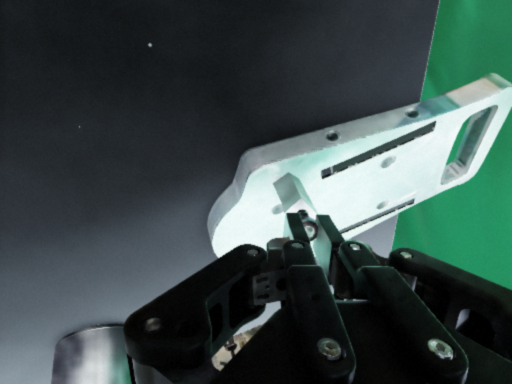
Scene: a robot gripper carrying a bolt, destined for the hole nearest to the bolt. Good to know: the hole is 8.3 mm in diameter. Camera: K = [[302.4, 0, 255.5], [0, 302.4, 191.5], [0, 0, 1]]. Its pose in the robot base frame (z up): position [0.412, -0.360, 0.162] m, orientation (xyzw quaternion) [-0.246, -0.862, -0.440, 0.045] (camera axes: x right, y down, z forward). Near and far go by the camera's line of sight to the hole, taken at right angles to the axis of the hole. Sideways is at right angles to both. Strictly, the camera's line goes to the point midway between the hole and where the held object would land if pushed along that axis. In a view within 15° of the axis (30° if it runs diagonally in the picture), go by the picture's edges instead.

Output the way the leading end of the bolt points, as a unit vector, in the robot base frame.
[0.00, 0.64, -0.77]
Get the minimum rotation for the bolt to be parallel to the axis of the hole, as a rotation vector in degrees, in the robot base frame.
[-1, 0, 0]
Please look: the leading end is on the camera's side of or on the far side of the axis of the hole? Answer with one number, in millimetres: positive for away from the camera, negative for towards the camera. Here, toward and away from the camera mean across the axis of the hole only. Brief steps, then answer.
Leading end at (302, 216), hole at (302, 215)
Gap along the axis ≈ 14.7 mm
Pushed straight in, it lands at (299, 209)
Its miss has a component of 6.8 px towards the camera
Scale that way ≈ 1.44 px/mm
Offset = 6.8 / 1.44 = 4.7 mm
=> -4.7
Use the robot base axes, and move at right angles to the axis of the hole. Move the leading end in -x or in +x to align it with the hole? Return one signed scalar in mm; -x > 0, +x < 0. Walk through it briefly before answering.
Move right ≈ 0.3 mm, along [-0.99, 0.09, 0.07]
Move away from the camera ≈ 4.7 mm, along [0.11, 0.77, 0.62]
x: 0.3 × -0.99 + 4.7 × 0.11 = 0.2 mm
=> -0.2
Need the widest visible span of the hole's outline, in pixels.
13 px
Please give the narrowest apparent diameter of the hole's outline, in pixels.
12 px
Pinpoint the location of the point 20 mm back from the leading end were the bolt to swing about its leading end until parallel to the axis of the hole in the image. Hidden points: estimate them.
(307, 229)
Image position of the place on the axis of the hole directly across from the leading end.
(305, 223)
